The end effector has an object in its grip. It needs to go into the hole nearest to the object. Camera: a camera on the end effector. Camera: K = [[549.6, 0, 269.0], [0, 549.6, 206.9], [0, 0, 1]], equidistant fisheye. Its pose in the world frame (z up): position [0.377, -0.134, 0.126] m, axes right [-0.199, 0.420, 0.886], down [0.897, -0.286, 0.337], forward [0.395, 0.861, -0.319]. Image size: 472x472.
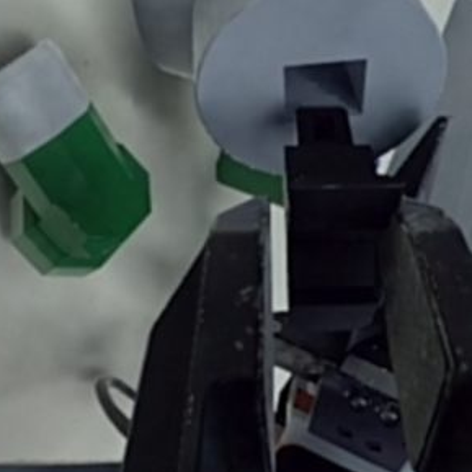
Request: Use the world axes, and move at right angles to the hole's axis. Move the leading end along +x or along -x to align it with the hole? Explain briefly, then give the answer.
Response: Move right ≈ 3.0 mm, along [-0.48, 0.35, 0.80]
Move to the far side ≈ -4.6 mm, along [0.77, 0.61, 0.19]
x: 3.0 × -0.48 + -4.6 × 0.77 = -5.0 mm
=> -x
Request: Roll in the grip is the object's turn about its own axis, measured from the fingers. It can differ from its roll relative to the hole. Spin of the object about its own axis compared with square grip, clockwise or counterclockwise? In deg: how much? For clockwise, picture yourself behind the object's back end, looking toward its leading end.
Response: 1 degree clockwise
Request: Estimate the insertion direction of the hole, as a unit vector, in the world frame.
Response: [-0.42, 0.71, -0.56]
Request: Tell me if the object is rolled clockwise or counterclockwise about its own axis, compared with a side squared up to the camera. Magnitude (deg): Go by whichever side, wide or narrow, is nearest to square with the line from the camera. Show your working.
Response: Across its leading end, its midline runs from (296, 119) to (342, 118)
Square to the camera, that would run from (296, 121) to (342, 116)
So it's rolled about 8° clockwise
=> 8 degrees clockwise
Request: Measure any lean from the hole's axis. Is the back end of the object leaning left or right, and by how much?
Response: Left, 5°
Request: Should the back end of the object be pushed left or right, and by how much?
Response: Right, 5°
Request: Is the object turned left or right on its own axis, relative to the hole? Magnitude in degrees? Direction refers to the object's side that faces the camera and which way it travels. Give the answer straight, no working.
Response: 2 degrees right
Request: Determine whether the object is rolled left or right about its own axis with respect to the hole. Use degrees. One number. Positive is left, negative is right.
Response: -2
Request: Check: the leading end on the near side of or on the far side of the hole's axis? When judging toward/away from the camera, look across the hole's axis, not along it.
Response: Far side
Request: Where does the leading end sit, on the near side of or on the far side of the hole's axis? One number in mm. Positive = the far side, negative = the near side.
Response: 4.6
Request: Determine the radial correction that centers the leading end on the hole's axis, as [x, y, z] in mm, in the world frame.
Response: [-5.0, -1.7, 1.6]
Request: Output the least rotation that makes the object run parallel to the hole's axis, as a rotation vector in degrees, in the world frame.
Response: [-6, -1, 3]
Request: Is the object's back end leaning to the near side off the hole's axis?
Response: Yes
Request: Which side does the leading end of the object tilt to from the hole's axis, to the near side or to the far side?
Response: Far side
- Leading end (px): (319, 118)
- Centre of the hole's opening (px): (325, 91)
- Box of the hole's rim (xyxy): [283, 58, 367, 123]
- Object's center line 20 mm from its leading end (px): (326, 178)
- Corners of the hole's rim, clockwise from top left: (283, 66), (367, 58), (362, 114), (285, 123)
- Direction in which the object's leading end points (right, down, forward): [-0.01, -0.74, 0.67]
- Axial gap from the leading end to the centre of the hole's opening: 3.6 mm
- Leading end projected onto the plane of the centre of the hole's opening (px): (316, 108)
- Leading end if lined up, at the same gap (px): (328, 101)
